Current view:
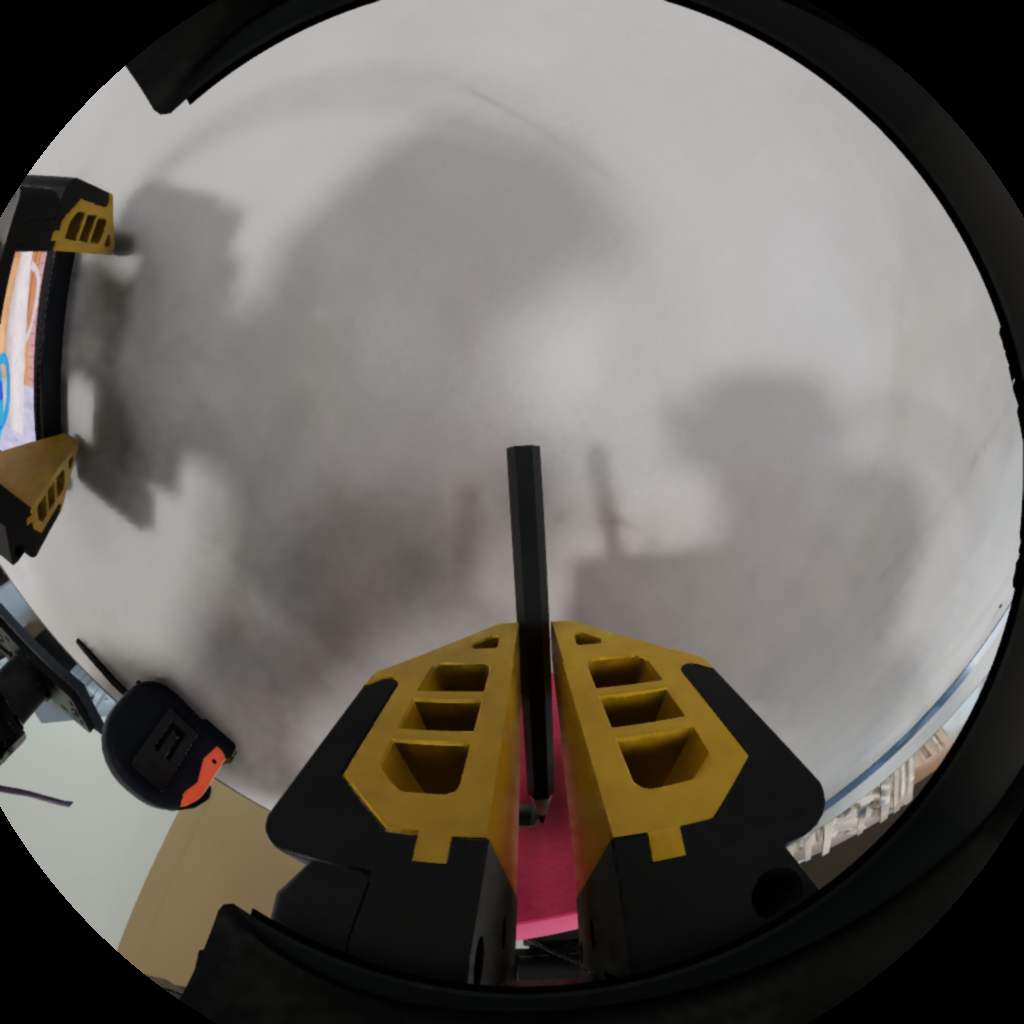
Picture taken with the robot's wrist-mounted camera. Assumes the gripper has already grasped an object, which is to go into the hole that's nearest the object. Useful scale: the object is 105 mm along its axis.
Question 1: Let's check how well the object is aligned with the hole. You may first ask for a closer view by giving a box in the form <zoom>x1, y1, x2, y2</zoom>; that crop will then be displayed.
<zoom>450, 750, 590, 890</zoom>
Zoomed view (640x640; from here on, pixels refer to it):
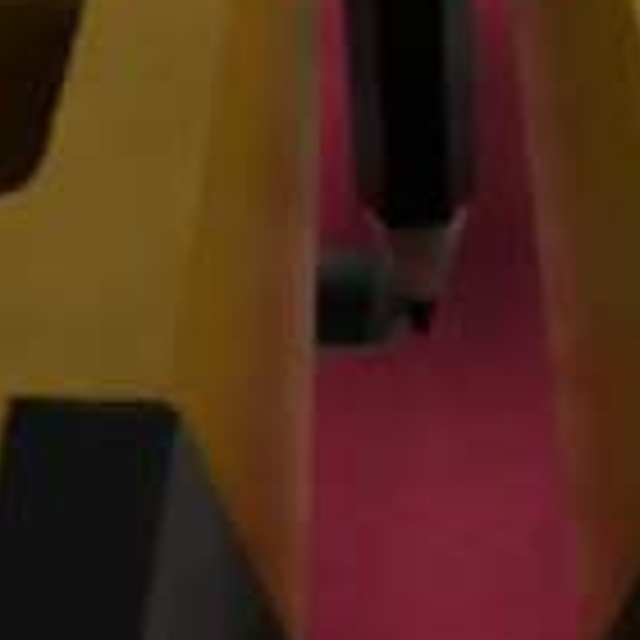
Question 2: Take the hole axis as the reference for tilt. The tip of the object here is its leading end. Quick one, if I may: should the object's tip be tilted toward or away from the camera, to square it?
Away
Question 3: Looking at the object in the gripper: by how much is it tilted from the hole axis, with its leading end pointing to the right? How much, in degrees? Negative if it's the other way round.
+8
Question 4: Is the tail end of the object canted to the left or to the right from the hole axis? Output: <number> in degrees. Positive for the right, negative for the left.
-8
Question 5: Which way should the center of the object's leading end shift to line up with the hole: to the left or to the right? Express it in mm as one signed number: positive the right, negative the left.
-5.1
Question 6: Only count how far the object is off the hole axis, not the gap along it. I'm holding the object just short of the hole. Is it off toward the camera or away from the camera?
It's off toward the camera.
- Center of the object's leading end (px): [421, 329]
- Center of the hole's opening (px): [349, 298]
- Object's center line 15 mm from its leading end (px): [415, 170]
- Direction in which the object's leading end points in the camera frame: [0.06, 1.00, 0.05]
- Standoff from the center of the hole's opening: 8.7 mm
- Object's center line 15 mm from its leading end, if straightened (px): [441, 231]
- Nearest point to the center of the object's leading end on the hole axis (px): [356, 247]
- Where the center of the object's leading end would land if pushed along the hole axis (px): [410, 377]
